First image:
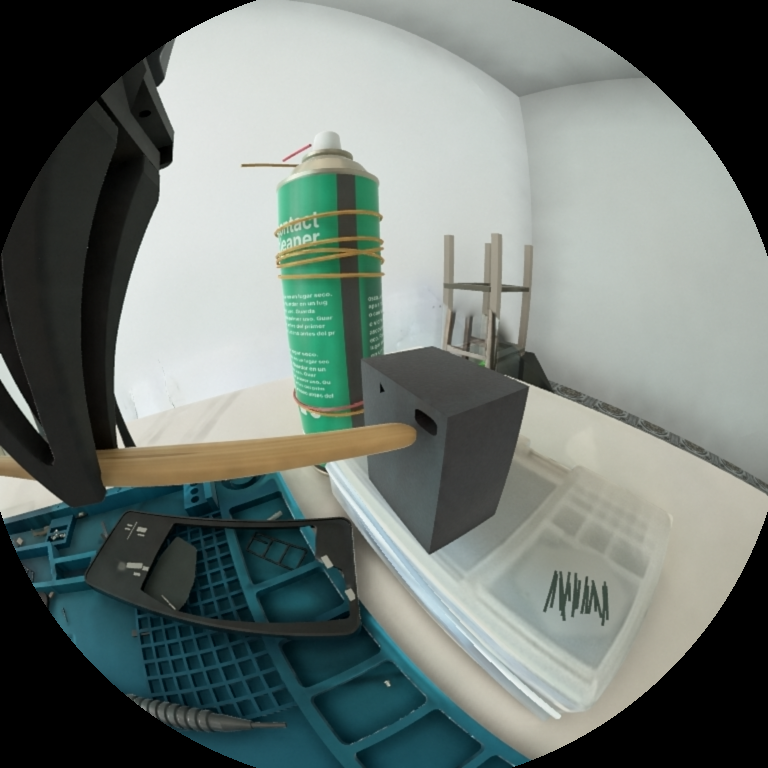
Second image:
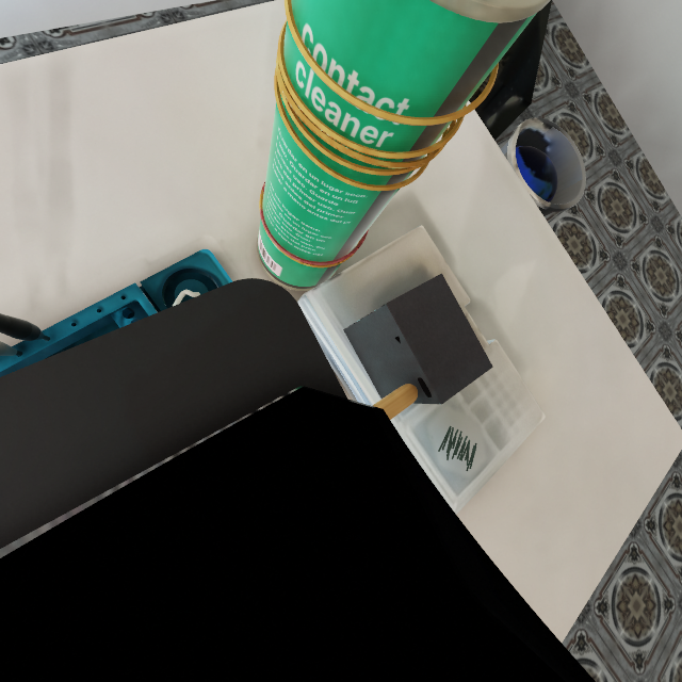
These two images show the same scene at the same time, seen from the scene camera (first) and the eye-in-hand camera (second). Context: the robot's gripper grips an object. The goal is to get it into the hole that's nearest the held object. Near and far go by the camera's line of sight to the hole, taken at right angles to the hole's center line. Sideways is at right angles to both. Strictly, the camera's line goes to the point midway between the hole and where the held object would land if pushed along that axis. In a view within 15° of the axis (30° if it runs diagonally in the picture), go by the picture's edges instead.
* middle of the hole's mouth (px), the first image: (425, 422)
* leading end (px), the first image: (413, 431)
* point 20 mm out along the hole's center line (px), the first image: (363, 442)
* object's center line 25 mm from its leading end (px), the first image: (332, 445)
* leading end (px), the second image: (415, 388)
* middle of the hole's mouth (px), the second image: (424, 387)
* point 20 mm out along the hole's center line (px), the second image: (394, 408)
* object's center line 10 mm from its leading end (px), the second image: (401, 398)
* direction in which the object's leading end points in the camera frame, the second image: [0.78, -0.41, 0.47]
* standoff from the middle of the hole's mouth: 0.31 cm
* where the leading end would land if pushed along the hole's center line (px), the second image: (420, 385)
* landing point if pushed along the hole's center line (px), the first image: (422, 428)

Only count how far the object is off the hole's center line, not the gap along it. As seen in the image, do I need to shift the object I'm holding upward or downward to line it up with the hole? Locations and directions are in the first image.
upward

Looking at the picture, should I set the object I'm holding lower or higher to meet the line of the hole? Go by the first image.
higher

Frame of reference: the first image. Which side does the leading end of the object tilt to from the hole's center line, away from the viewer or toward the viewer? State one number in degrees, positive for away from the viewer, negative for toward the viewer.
3.8

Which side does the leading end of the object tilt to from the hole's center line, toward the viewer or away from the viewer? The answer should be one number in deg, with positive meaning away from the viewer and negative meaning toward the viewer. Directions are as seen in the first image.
3.8

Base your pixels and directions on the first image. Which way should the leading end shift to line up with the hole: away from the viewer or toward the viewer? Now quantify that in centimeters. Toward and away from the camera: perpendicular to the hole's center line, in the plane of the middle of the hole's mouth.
0.30 cm toward

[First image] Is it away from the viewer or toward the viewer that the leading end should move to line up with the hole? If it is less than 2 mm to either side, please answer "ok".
toward

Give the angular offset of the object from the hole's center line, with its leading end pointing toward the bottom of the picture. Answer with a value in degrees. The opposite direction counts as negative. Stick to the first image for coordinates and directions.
7.2

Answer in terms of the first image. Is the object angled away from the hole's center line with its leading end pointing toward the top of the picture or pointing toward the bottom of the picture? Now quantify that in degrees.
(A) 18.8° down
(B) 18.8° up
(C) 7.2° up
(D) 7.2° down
D
